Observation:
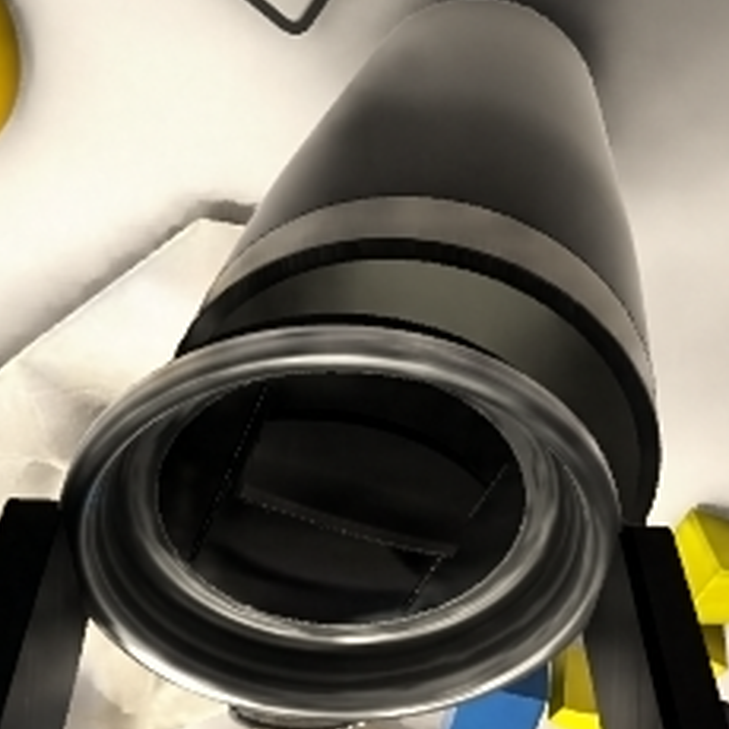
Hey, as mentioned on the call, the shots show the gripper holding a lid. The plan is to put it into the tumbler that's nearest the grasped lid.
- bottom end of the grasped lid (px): (342, 505)
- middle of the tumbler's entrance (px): (402, 470)
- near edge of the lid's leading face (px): (385, 308)
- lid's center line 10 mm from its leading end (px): (340, 561)
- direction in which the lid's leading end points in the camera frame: [0.00, -0.71, 0.71]
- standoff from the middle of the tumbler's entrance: 9.3 mm
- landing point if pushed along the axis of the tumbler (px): (353, 462)
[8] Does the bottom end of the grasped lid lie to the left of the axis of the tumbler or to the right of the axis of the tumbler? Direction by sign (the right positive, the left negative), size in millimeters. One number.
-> -7.0
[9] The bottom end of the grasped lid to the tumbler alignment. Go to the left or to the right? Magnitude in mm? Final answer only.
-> right, 7.0 mm
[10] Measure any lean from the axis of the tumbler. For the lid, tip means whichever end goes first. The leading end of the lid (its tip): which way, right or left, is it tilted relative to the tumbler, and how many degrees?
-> Left, 9°
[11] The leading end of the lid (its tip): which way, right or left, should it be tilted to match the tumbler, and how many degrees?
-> Right, 9°
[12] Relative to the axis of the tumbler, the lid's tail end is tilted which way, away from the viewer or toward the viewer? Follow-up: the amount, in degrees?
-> away, 3°
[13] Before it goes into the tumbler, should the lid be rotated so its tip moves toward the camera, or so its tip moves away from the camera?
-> It should be rotated so its tip moves away from the camera.
